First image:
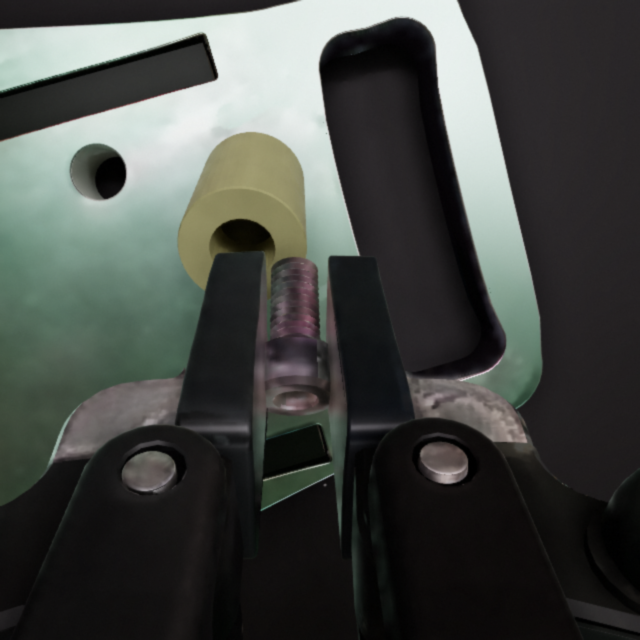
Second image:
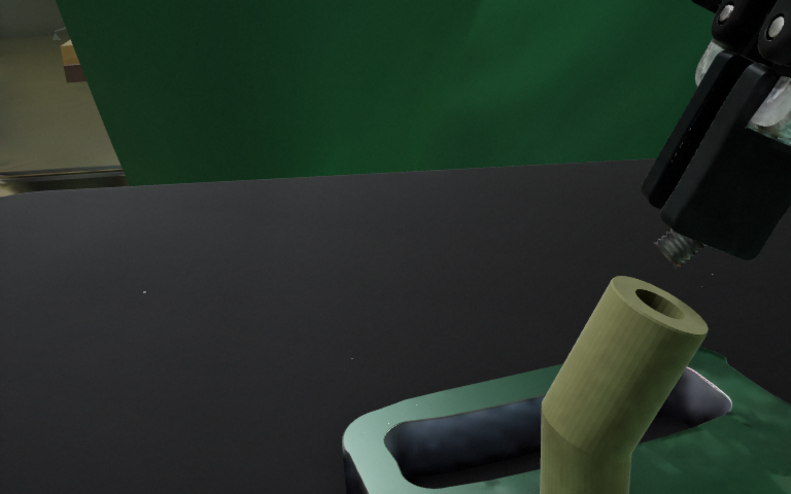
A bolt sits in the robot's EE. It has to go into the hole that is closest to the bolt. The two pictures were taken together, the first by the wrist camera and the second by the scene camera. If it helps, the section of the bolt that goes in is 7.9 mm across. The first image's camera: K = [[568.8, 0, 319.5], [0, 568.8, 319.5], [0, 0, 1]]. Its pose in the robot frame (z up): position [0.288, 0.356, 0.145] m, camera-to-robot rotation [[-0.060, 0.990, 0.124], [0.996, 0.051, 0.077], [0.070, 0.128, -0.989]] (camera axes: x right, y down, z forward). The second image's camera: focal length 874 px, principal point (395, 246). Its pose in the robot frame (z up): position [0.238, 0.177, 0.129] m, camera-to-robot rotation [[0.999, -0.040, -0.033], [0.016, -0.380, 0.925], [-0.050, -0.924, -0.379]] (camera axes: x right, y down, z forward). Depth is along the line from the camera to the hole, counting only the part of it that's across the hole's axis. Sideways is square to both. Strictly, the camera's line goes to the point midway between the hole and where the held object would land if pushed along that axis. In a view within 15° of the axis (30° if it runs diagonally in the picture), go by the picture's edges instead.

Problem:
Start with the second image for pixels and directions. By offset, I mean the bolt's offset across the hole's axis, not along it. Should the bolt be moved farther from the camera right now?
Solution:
No
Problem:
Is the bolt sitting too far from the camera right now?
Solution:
Yes
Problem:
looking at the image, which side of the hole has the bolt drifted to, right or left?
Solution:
left
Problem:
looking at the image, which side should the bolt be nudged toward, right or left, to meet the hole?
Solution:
right
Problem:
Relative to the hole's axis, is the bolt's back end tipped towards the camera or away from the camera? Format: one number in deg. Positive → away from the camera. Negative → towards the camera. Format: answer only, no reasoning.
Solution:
+13
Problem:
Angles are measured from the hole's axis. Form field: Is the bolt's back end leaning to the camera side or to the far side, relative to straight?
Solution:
The back end leans 13° to the far side.
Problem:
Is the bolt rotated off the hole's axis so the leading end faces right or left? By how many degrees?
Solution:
21 deg left
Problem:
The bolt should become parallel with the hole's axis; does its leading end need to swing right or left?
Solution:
Right
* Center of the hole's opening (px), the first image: (242, 249)
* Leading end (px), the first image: (294, 271)
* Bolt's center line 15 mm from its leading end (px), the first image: (295, 349)
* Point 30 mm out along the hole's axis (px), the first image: (225, 347)
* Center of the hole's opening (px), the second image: (660, 304)
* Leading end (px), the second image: (665, 255)
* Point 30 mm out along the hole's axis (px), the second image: (732, 184)
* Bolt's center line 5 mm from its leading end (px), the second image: (683, 241)
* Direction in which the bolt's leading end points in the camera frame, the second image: [-0.74, 0.63, 0.23]
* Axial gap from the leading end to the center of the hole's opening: 8.0 mm
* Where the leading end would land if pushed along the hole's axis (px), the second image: (647, 285)
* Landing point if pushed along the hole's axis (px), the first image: (294, 250)
